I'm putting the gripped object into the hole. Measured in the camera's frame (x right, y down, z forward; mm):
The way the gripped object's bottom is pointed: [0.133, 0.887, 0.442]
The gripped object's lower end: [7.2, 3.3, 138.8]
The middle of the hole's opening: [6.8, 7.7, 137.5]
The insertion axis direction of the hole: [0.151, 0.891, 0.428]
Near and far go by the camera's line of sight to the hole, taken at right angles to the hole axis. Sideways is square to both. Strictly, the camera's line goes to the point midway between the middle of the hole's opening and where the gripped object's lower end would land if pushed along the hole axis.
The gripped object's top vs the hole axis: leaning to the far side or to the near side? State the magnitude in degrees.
0.8 degrees to the near side
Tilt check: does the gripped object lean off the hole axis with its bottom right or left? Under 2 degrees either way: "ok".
ok
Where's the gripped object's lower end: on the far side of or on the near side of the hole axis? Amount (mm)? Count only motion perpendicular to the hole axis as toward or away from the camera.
3.0 mm to the far side
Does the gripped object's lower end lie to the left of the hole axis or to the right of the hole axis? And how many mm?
1.0 mm right
